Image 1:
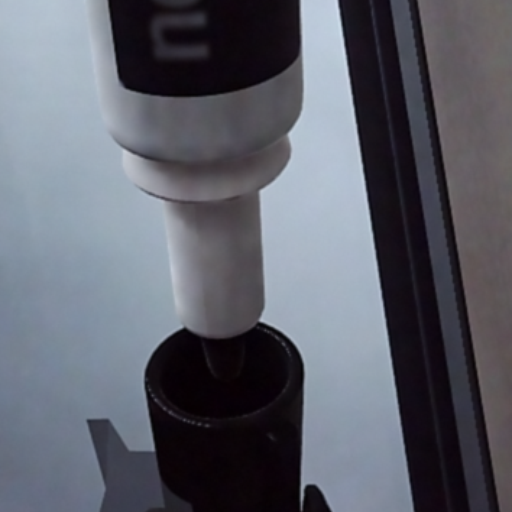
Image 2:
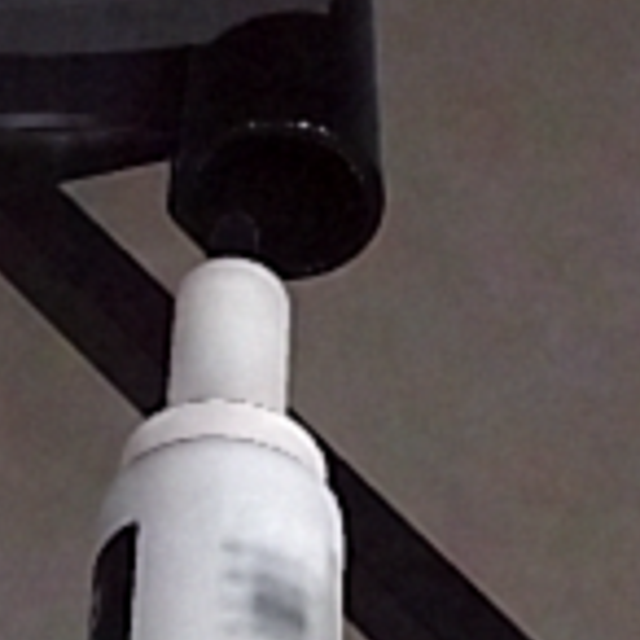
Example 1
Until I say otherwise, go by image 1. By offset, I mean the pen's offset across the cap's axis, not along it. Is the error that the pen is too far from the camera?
No
